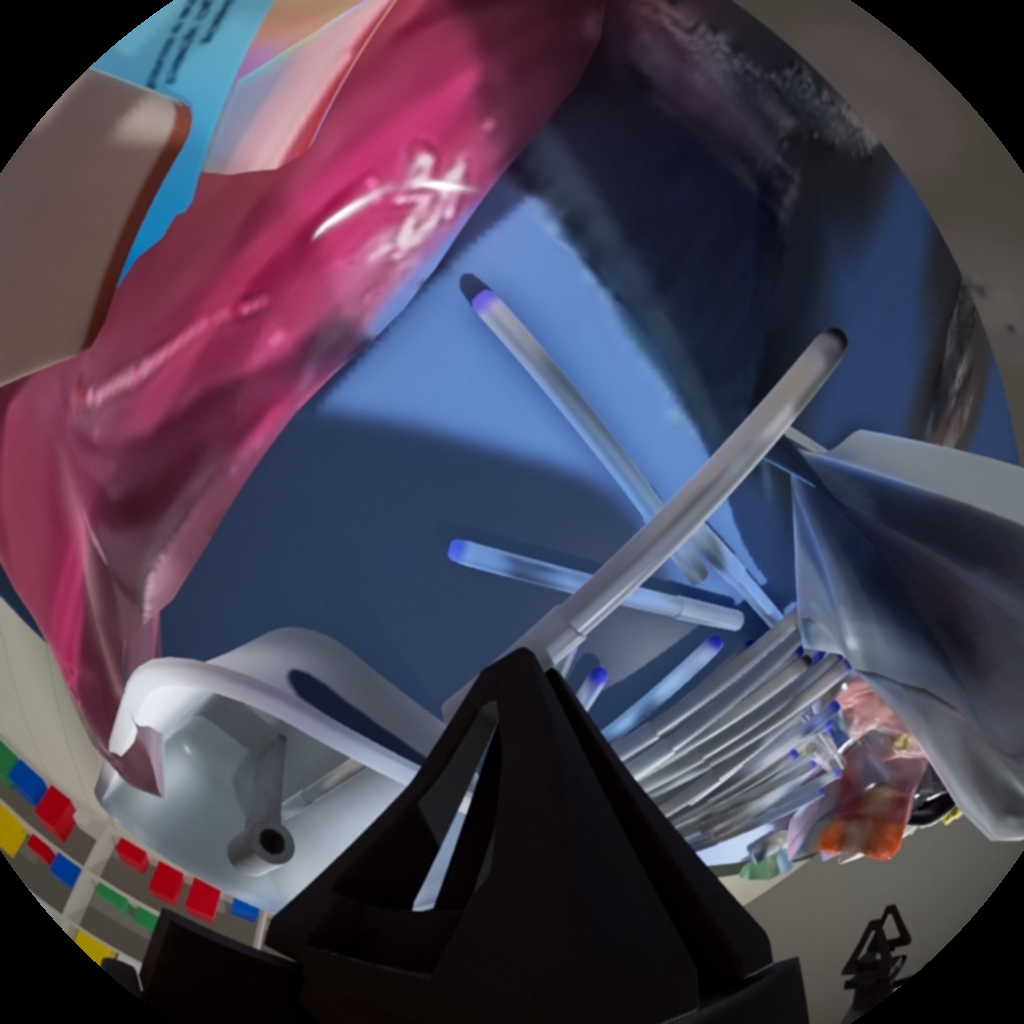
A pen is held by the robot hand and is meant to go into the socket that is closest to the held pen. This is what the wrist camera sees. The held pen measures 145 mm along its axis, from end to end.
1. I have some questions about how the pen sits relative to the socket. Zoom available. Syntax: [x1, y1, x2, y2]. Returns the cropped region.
[190, 584, 630, 1024]
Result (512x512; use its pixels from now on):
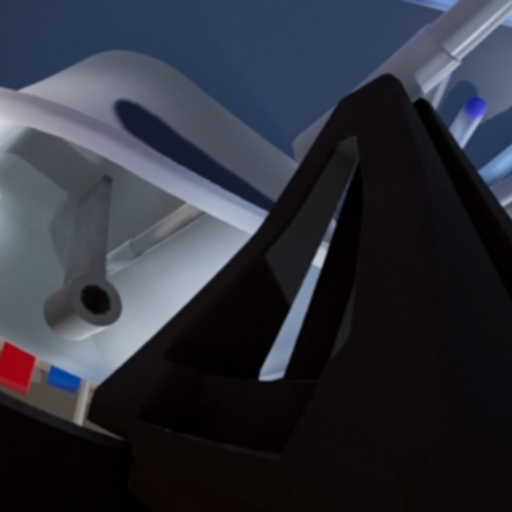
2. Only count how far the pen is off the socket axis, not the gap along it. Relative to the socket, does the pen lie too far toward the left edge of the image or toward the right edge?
It lies too far toward the left edge.
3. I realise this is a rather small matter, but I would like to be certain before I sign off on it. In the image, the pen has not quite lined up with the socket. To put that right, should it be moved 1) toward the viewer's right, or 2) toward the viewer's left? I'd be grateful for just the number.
1
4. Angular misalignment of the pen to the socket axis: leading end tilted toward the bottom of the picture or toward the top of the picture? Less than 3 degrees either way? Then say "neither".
neither
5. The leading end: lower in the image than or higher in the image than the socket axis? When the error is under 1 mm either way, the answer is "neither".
Lower
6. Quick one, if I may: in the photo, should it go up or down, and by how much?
Up, 4.6 mm
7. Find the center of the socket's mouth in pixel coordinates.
(95, 299)
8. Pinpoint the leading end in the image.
(305, 158)
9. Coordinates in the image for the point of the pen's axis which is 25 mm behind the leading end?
(383, 95)
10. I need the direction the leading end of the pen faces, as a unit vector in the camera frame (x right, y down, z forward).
[-0.70, 0.70, 0.14]
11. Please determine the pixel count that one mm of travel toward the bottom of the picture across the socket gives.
2.0
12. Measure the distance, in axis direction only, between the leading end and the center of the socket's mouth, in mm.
129.1
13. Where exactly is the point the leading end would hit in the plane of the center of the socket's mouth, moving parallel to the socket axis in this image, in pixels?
(87, 305)
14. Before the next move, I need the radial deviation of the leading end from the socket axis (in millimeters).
5.0
